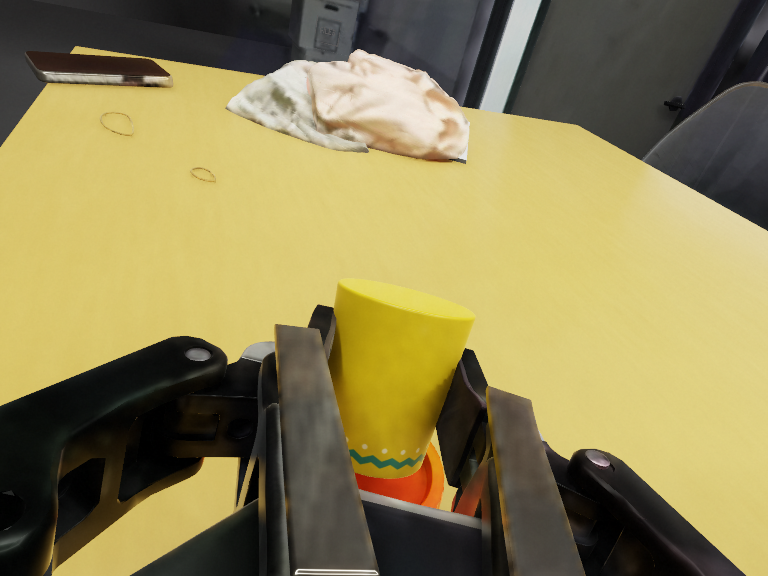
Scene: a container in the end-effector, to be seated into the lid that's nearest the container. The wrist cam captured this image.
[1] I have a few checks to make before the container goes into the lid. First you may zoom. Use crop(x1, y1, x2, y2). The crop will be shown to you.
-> crop(210, 176, 610, 576)
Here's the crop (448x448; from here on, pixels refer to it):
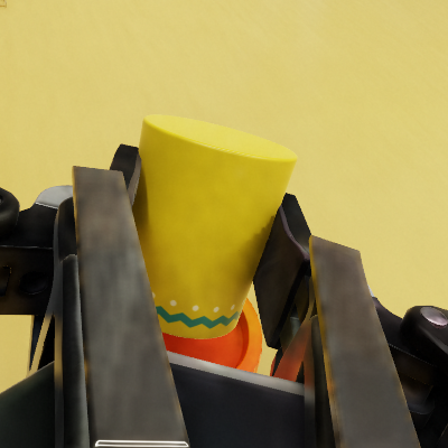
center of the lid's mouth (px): (185, 322)
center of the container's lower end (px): (176, 304)
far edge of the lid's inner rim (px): (200, 274)
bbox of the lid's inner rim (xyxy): [122, 270, 248, 382]
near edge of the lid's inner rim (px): (167, 379)
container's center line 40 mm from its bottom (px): (212, 167)
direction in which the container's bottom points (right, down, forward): [-0.24, 0.96, 0.13]
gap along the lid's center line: 13.9 mm
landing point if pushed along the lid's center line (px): (167, 334)
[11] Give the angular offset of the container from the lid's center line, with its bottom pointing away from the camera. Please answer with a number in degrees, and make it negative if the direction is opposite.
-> -25
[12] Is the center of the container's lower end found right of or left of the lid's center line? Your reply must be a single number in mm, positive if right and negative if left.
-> -4.0
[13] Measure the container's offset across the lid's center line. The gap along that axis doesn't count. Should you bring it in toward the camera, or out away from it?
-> Out away from it
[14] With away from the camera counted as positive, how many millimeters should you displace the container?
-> 6.3 mm
